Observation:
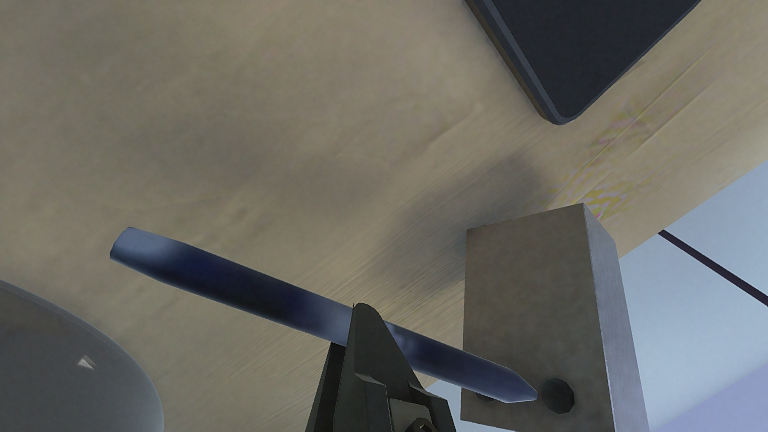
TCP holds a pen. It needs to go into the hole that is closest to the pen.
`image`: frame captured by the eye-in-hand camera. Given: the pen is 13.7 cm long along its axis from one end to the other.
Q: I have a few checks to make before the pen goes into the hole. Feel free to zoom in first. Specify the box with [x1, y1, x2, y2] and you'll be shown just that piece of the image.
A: [420, 242, 610, 432]
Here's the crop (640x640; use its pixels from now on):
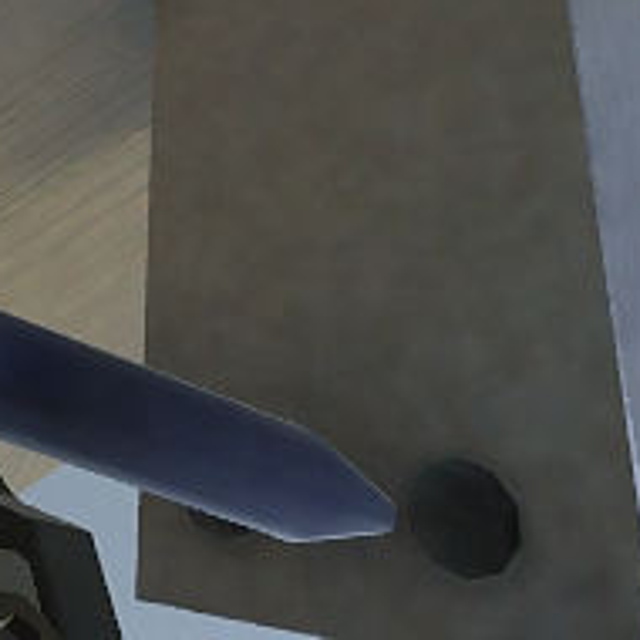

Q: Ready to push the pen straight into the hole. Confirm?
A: No. Tilt the pen's back end 5 degrees toward the bottom of the picture and 19 degrees toward the viewer, pivoting on its leading end. Shift the pen 1.6 mm toward the top of the picture and 1.7 mm toward the viewer. Then push it straight in.
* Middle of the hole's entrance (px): (462, 517)
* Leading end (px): (384, 515)
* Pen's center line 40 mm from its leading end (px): (81, 403)
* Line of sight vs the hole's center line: 20 degrees
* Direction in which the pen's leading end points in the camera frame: [0.86, 0.42, 0.28]

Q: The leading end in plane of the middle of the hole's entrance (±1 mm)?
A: No
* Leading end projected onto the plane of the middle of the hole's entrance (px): (446, 529)
